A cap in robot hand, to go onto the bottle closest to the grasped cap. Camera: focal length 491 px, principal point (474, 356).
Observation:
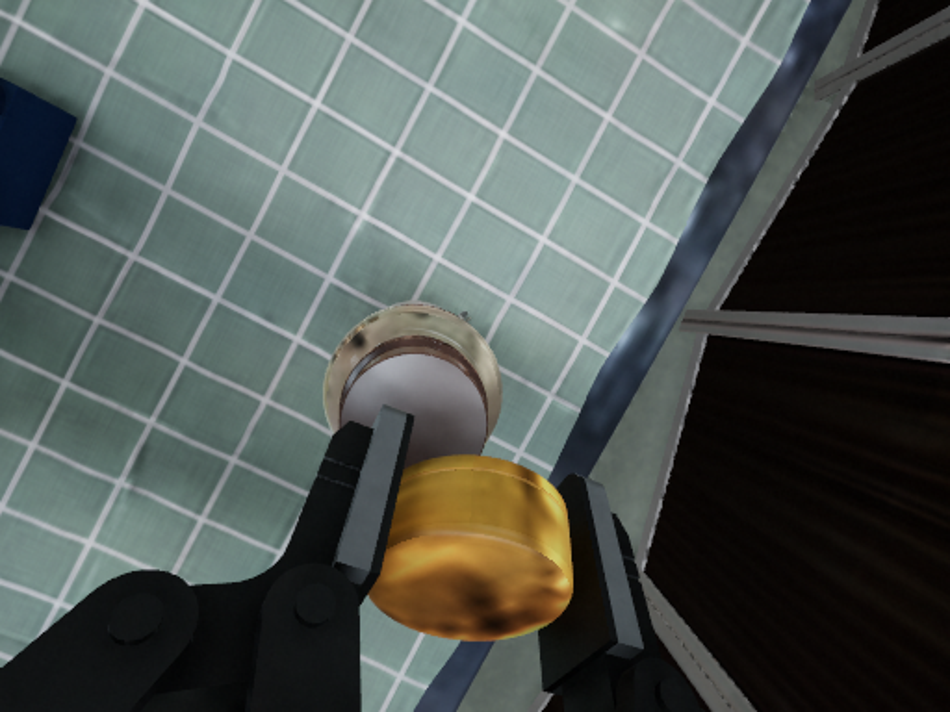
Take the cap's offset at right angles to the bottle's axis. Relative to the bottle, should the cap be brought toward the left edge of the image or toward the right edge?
It should be brought toward the left edge.
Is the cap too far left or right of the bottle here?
right
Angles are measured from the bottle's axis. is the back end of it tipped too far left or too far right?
left
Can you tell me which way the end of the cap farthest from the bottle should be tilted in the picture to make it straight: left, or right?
Right
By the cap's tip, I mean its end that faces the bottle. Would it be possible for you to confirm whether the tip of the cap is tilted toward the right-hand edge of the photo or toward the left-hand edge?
It is tilted toward the right-hand edge.
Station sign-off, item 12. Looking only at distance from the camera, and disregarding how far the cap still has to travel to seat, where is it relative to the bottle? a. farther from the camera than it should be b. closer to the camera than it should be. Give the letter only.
a
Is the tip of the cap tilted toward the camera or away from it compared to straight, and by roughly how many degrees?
Toward the camera, 30°
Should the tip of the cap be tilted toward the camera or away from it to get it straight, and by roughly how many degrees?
Away from the camera, 30°
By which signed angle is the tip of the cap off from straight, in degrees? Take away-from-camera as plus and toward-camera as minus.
-30°
